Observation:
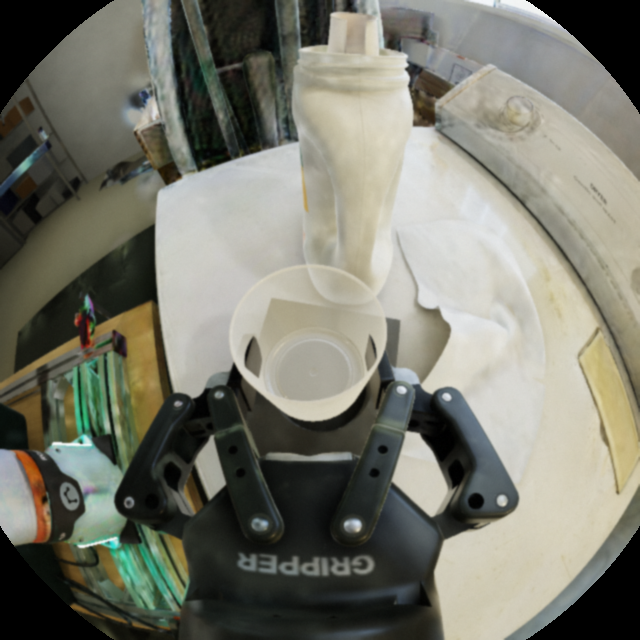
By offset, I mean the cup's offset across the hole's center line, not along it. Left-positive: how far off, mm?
4.3 mm
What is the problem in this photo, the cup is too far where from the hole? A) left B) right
A
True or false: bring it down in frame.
True
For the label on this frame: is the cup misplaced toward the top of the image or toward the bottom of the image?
Top
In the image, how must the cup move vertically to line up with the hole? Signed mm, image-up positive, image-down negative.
-3.0 mm
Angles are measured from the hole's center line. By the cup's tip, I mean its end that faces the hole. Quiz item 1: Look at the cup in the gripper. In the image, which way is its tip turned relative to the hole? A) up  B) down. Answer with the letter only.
B
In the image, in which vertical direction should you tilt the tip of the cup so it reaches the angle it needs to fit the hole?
Up
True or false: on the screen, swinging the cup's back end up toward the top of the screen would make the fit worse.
True
